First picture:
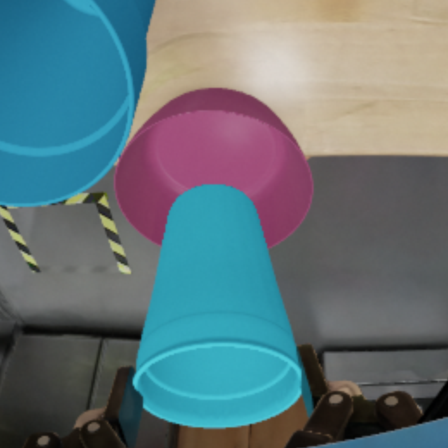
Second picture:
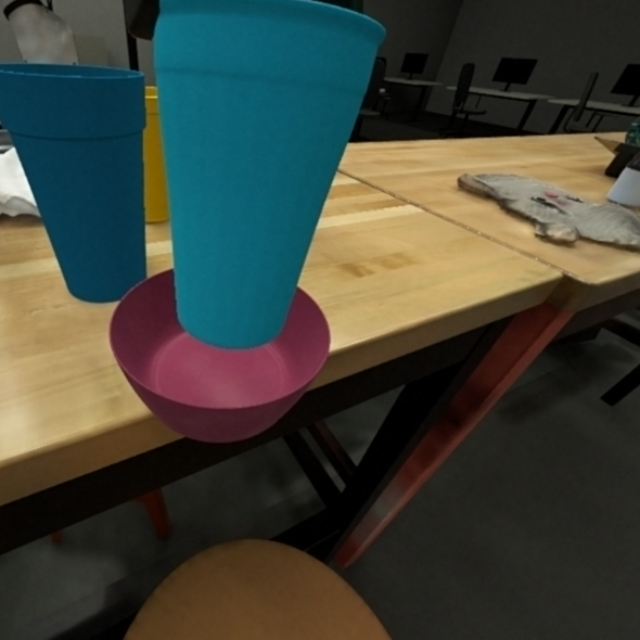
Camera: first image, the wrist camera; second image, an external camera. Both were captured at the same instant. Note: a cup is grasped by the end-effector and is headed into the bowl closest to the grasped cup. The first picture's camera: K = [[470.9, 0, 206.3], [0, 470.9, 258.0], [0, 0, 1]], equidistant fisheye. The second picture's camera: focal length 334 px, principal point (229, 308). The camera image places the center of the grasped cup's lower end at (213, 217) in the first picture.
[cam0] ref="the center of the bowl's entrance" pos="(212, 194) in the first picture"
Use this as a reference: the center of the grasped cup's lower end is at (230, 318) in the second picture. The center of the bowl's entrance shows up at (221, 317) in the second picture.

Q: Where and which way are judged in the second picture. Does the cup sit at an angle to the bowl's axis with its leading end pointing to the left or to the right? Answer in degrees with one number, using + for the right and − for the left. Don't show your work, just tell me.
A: -2
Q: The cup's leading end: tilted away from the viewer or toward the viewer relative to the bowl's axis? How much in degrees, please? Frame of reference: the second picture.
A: 6° toward
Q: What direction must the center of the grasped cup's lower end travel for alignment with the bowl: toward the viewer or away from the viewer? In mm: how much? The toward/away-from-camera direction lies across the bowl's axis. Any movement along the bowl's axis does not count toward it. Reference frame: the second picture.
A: 10 mm away
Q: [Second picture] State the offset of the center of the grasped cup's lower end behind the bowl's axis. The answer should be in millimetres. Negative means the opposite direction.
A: -10
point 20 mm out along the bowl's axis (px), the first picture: (210, 218)
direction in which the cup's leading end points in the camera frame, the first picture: [-0.01, -0.70, 0.71]
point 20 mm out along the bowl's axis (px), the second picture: (223, 288)
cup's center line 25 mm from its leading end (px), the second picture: (235, 275)
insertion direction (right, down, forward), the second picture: [-0.06, 0.79, 0.61]
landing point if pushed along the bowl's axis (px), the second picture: (229, 330)
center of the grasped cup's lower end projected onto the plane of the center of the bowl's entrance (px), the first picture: (213, 208)
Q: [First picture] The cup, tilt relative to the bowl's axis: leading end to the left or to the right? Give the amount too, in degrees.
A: 4° left
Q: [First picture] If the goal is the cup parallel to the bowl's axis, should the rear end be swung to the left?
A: yes
